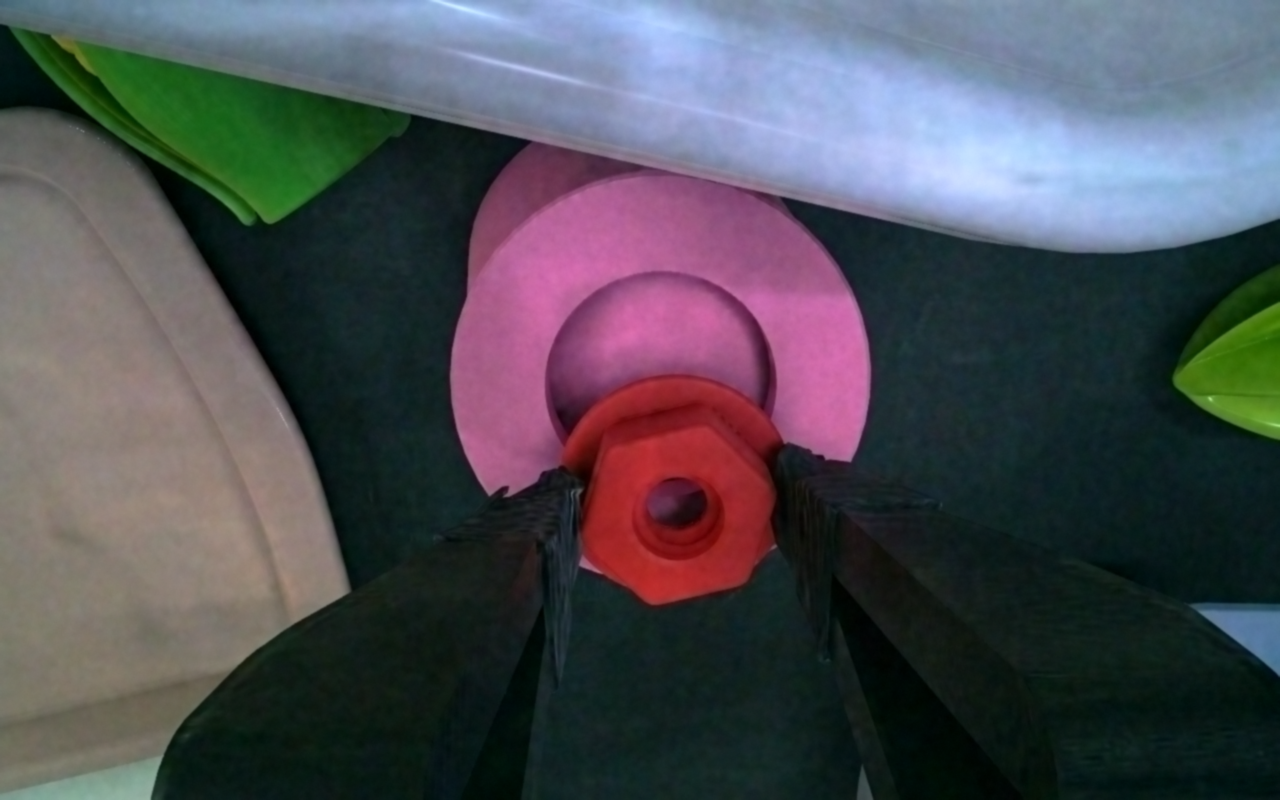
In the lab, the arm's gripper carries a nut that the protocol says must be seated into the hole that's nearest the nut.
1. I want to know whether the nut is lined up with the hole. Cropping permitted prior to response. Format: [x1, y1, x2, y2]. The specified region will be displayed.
[380, 160, 930, 710]
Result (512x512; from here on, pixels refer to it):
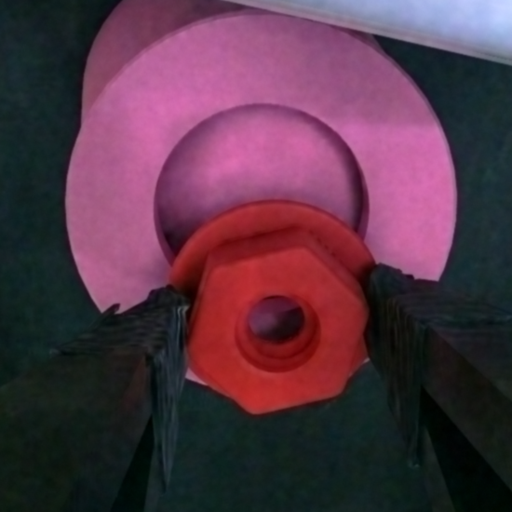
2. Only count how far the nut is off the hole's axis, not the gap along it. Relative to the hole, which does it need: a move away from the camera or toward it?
toward
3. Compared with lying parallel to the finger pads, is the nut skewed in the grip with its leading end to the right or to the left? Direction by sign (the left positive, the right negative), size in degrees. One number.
0
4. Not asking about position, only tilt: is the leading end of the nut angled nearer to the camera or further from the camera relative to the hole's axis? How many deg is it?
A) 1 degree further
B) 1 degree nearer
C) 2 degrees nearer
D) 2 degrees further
C
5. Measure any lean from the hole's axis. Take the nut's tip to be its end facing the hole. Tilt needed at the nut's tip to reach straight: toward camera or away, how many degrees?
Away, 2°
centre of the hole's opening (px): (261, 211)
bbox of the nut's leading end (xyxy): [165, 197, 381, 402]
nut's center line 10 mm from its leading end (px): (276, 326)
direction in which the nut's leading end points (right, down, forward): [-0.01, -0.26, 0.97]
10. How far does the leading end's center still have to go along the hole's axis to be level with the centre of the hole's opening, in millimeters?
Unclear when looking along the axis: roughly 5 to 22 mm. A side view would settle it.
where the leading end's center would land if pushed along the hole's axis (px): (272, 287)
